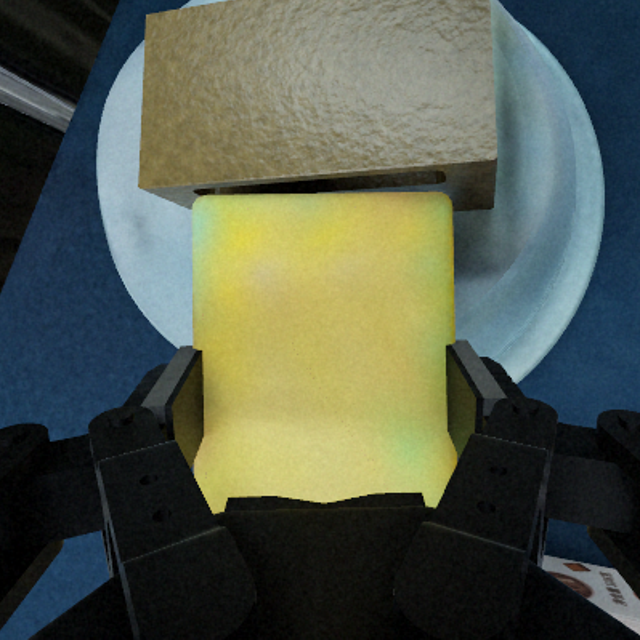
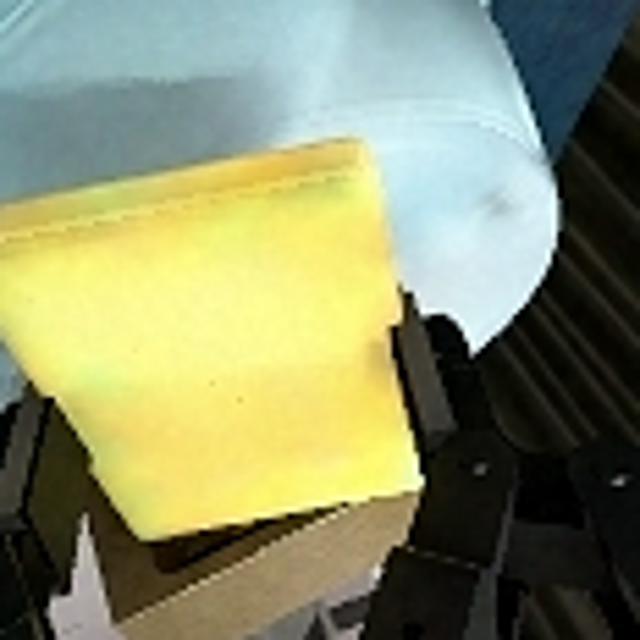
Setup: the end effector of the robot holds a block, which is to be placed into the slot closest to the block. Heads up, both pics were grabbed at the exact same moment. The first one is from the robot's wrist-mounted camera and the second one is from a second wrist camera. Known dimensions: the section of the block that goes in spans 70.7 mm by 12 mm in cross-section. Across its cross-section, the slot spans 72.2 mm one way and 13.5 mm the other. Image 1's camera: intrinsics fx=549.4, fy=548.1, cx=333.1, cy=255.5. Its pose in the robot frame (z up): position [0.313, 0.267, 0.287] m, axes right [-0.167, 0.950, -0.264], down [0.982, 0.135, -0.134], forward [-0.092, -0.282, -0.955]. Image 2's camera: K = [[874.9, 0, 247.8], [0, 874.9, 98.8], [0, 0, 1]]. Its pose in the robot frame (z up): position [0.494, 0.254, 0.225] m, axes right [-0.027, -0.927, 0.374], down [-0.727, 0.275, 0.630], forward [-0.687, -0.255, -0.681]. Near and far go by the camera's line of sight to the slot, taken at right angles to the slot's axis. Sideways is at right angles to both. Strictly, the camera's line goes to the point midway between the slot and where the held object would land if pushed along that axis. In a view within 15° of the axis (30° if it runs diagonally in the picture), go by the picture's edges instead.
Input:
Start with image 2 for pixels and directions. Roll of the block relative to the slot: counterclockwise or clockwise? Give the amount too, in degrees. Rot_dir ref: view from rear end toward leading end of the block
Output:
clockwise, 15.9°
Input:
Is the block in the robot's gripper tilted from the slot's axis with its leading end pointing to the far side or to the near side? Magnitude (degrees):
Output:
near side, 7.5°
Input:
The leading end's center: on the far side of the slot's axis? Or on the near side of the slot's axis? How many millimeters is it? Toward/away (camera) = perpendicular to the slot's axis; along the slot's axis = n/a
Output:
near side, 2.6 mm
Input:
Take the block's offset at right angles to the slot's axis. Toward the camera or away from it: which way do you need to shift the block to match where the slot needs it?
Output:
Away
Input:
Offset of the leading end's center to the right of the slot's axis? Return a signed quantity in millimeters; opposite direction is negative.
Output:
-3.1
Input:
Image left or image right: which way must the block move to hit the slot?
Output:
Image right
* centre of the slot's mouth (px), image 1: [315, 186]
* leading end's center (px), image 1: [323, 193]
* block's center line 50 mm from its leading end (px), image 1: [324, 375]
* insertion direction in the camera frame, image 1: [-0.01, -0.99, 0.14]
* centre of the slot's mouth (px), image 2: [288, 482]
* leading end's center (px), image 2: [279, 494]
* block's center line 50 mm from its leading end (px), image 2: [233, 377]
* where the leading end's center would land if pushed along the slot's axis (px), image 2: [281, 498]
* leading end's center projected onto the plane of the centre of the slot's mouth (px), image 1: [322, 183]
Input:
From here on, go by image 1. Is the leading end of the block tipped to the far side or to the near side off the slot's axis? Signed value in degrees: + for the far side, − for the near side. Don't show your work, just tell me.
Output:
-7.7
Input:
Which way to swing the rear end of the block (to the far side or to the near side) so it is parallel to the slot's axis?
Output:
near side
